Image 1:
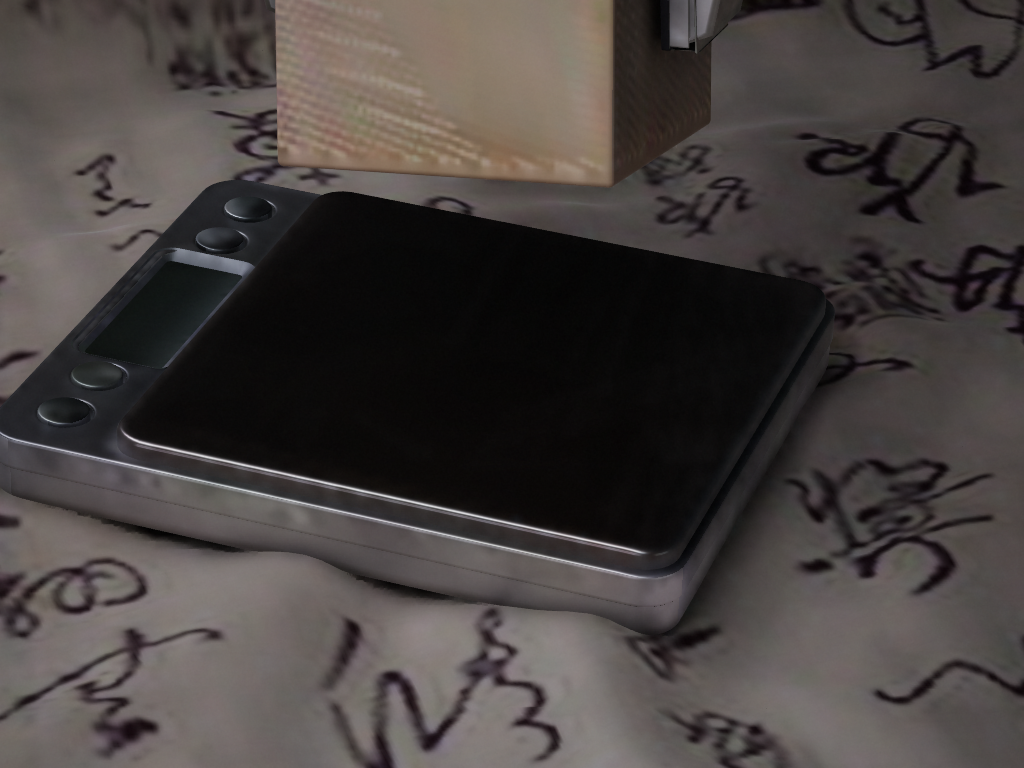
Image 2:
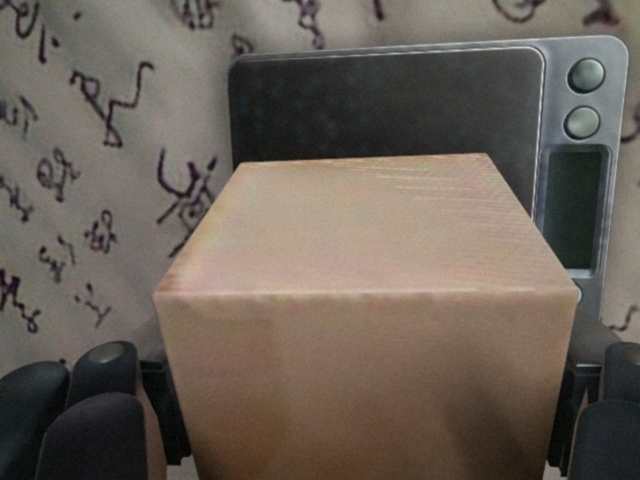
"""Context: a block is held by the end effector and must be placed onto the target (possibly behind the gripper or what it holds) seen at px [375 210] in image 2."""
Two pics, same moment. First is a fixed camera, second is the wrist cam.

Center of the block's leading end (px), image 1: (499, 145)
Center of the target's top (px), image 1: (484, 355)
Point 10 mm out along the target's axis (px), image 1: (487, 305)
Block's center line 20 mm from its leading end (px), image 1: (499, 31)
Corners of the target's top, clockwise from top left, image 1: (325, 181), (835, 285), (671, 558), (105, 431)
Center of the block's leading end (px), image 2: (363, 263)
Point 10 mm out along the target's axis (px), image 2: (371, 216)
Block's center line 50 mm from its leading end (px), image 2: (362, 401)
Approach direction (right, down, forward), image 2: [0.22, -0.23, 0.95]
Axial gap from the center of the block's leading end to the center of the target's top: 38 mm
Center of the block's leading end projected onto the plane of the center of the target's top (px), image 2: (379, 232)
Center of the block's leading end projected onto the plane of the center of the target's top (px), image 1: (490, 335)
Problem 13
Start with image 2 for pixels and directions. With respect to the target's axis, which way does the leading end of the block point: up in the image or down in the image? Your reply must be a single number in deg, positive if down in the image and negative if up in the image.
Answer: -13
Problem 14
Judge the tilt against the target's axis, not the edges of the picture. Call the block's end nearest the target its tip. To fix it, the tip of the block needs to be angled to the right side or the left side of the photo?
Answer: It needs to be angled to the right side.
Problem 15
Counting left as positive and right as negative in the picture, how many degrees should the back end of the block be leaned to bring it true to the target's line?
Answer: 8°
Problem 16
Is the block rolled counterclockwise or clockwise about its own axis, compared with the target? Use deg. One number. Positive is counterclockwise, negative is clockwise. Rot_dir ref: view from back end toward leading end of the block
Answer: 0
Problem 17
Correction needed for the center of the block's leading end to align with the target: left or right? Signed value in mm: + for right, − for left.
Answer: -2
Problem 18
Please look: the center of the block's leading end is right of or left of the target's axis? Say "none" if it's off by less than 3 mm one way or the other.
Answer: none
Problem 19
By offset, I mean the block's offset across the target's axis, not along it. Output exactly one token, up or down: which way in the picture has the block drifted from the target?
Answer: down
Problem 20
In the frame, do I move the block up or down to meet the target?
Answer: up
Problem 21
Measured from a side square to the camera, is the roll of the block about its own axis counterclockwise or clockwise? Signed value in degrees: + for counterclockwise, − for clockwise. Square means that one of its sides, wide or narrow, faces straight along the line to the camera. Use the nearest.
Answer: 2
